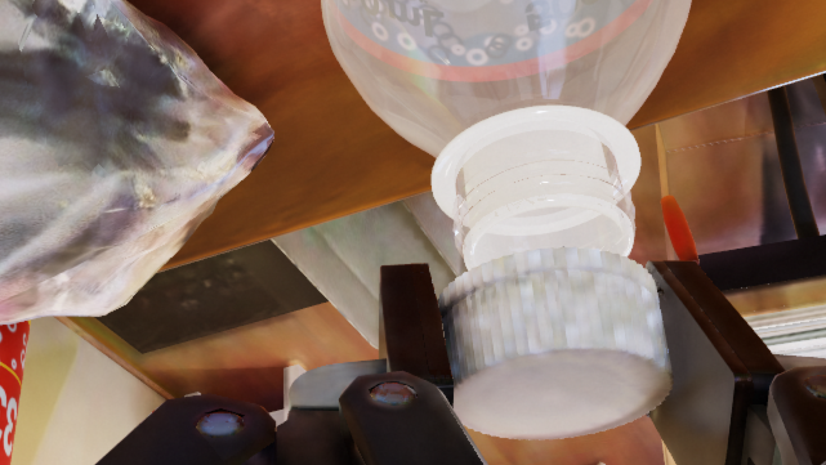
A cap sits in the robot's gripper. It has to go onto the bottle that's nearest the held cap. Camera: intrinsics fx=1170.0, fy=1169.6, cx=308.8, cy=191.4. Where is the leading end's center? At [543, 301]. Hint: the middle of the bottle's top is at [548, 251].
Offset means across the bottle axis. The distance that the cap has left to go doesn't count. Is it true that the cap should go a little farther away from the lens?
Yes
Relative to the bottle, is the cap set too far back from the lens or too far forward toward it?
Too far forward toward the lens, 5.2 mm.
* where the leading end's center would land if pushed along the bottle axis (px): [532, 233]
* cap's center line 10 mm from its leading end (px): [553, 367]
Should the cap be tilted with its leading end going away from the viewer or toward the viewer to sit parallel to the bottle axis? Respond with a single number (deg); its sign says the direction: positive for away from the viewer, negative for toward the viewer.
2
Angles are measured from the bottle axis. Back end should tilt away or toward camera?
toward
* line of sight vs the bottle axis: 58°
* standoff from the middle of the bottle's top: 11.4 mm
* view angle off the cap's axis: 62°
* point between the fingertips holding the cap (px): [533, 324]
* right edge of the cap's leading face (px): [655, 285]
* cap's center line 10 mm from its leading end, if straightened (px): [554, 365]
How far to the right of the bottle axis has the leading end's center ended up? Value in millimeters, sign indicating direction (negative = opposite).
-1.8
